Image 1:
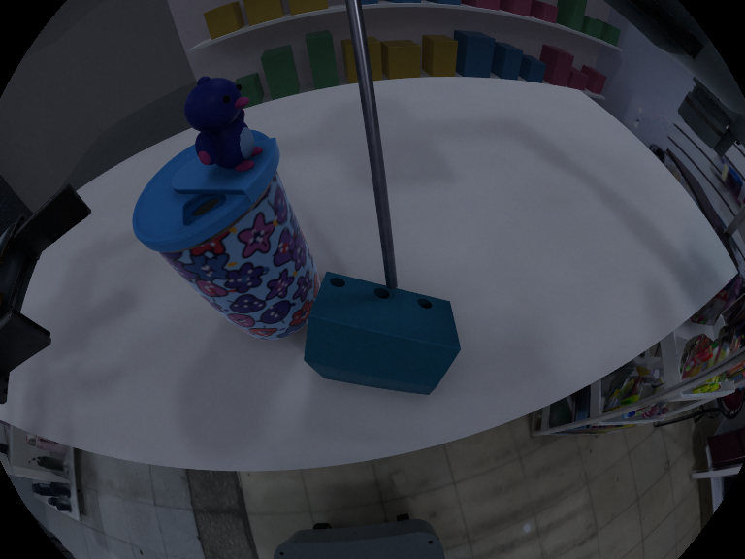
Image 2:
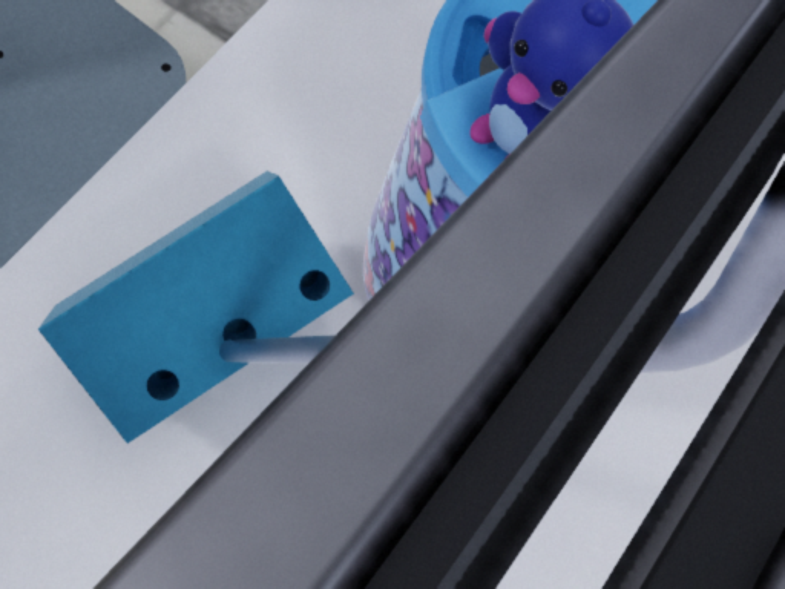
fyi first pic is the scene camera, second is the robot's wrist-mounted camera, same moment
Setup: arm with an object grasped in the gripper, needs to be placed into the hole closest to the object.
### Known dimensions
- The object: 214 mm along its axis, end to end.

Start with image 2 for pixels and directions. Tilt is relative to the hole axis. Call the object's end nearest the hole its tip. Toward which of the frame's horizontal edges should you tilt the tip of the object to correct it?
Toward the top edge
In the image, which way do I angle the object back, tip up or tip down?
Tip up
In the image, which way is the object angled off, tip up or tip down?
Tip down
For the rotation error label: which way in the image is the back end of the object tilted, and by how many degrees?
Right, 14.9°
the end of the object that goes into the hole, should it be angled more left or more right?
right
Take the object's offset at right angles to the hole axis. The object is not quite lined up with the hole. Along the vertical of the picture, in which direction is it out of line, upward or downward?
Downward
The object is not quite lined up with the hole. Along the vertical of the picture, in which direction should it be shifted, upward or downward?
Upward
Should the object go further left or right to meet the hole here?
right
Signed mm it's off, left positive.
3.1 mm
